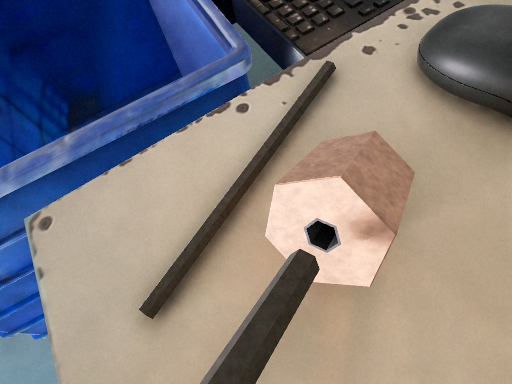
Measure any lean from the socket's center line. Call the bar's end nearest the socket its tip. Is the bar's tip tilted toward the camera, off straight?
Yes.
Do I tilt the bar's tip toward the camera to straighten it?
No.
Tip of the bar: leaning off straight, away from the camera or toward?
Toward
